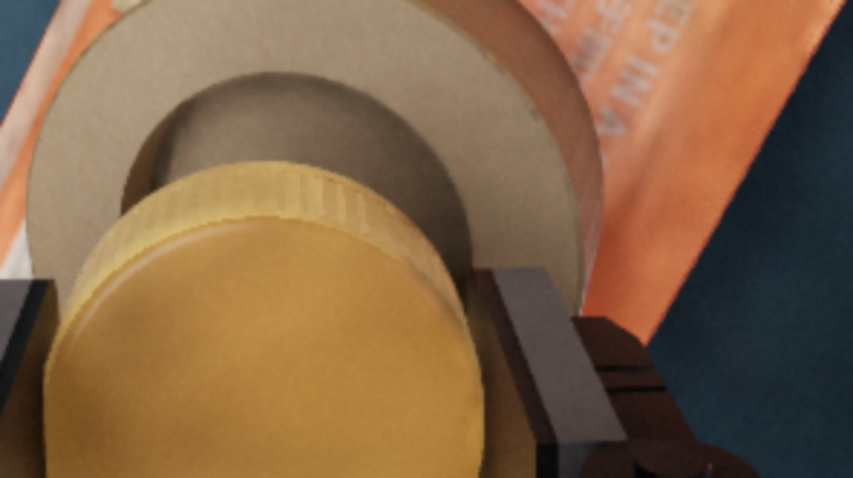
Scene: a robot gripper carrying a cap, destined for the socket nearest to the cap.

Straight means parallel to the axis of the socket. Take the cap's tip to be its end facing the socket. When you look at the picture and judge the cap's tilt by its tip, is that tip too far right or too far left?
The tip is too far left.
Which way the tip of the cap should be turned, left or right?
It should be turned to the right.
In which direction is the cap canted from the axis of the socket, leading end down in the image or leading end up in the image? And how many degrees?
Down, 4°
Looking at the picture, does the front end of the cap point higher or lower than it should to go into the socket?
lower
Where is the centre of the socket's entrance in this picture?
(291, 249)
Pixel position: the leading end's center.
(264, 358)
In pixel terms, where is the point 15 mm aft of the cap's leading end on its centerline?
(262, 421)
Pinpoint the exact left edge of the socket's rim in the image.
(119, 232)
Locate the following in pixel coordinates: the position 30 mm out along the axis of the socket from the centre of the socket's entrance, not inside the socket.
(208, 359)
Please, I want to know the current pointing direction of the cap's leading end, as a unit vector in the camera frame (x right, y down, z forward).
[-0.01, -0.13, 0.99]
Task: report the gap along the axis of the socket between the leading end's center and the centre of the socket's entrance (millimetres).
27.9 mm
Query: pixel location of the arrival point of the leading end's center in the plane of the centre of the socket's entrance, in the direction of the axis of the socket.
(333, 255)
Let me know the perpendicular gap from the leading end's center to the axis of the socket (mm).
5.0 mm
